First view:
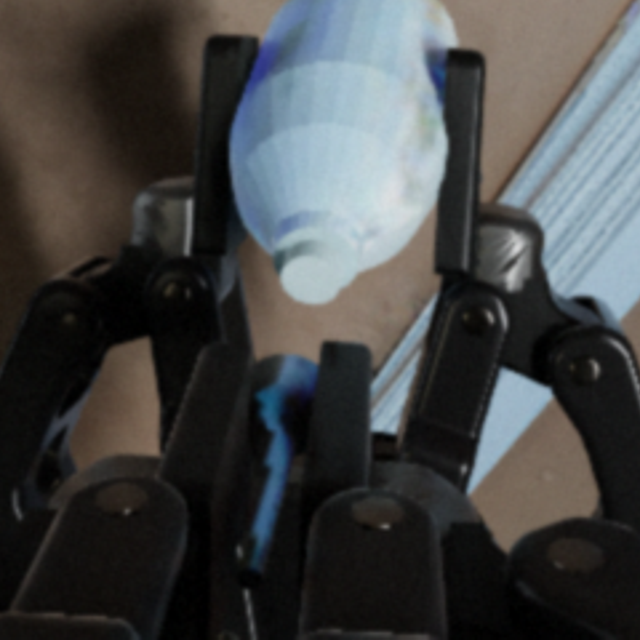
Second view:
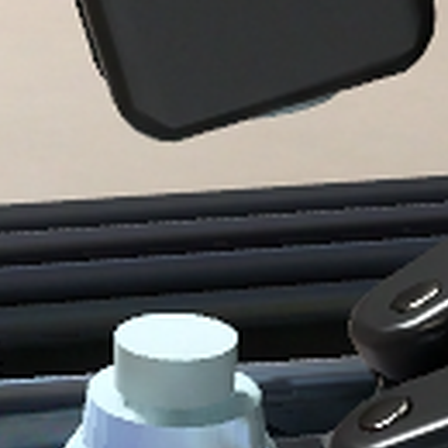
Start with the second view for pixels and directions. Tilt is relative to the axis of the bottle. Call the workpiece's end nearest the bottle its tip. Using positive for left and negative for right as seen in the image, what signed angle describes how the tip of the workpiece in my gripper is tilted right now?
-8°
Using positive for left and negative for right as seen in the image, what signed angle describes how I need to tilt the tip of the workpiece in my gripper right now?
8°
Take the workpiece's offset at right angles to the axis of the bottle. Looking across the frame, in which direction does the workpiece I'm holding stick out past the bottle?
To the right.
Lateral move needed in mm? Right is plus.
-4 mm
